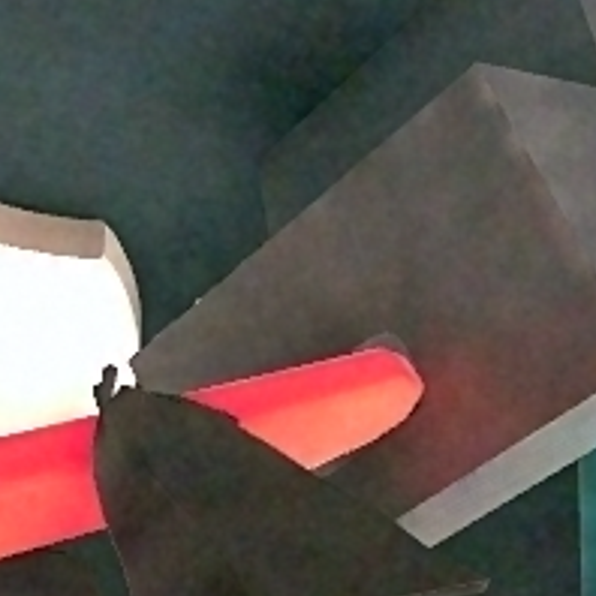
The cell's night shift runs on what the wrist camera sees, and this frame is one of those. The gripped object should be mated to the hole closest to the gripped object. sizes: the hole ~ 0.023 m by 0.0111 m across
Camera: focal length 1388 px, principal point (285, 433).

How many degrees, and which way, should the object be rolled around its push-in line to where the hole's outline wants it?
5° clockwise.

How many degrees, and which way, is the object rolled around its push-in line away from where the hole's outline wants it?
5° counterclockwise.

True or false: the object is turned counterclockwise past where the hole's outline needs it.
True

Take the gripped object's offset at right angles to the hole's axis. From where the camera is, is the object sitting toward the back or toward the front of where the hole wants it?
front
